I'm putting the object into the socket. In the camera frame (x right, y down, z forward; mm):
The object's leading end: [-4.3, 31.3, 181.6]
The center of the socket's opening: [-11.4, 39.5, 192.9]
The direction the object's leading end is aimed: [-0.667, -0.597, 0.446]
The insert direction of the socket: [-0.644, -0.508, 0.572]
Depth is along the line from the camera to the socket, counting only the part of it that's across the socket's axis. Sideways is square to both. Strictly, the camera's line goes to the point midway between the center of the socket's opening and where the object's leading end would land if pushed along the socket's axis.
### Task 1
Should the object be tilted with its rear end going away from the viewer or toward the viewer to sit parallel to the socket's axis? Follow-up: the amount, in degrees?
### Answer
toward, 9°

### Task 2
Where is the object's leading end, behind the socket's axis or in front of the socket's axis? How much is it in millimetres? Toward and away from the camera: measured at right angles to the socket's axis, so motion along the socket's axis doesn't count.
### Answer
in front, 11.0 mm

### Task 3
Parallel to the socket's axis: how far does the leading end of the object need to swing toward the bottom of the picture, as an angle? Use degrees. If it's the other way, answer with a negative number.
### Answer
+1

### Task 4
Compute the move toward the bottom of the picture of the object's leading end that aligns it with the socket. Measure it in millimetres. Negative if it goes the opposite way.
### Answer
+8.9
